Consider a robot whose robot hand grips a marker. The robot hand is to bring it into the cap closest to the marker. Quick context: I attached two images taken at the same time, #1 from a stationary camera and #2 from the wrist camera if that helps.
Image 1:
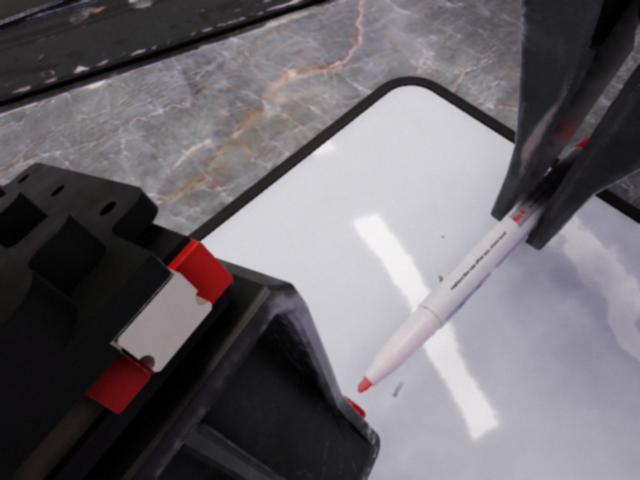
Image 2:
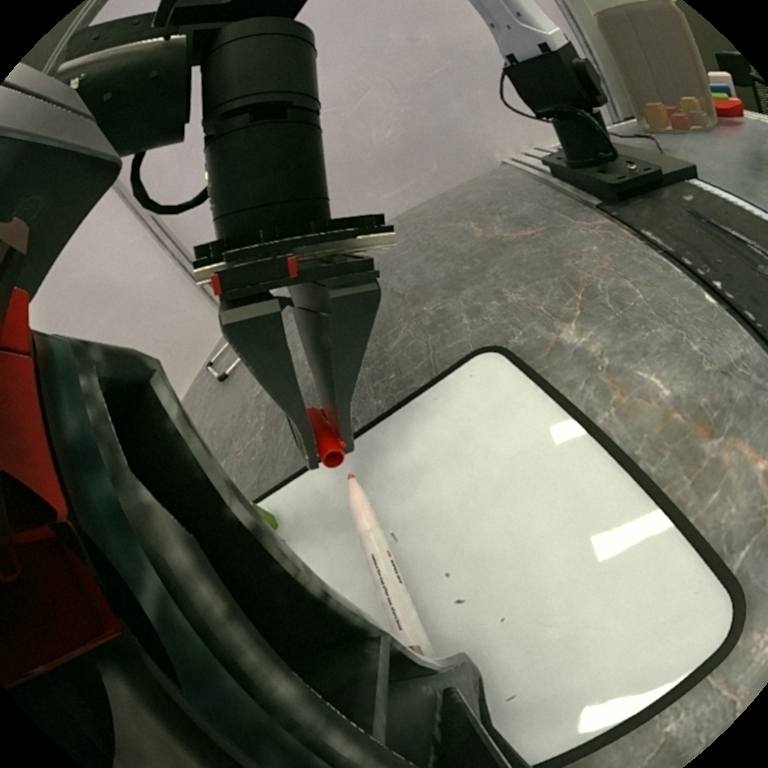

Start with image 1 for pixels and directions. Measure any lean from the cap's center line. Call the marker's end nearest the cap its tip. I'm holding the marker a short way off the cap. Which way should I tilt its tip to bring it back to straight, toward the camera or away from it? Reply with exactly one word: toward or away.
away
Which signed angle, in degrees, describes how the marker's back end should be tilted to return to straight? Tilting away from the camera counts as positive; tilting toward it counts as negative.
-2°
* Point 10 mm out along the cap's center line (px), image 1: [370, 373]
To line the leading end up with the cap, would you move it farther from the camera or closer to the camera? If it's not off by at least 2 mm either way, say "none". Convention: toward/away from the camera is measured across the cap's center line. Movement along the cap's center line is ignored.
Closer
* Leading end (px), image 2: [349, 474]
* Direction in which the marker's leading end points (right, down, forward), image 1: [-0.71, 0.61, -0.35]
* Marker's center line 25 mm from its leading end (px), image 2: [365, 519]
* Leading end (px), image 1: [358, 391]
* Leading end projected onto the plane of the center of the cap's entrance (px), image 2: [345, 466]
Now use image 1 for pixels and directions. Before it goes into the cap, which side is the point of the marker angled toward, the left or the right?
It's angled toward the left.
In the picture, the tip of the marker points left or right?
left
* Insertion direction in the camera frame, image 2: [-0.42, -0.41, 0.81]
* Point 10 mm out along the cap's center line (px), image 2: [341, 473]
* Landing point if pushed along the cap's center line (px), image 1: [348, 407]
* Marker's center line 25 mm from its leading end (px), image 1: [413, 333]
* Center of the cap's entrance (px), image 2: [333, 459]
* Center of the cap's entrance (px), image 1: [350, 403]
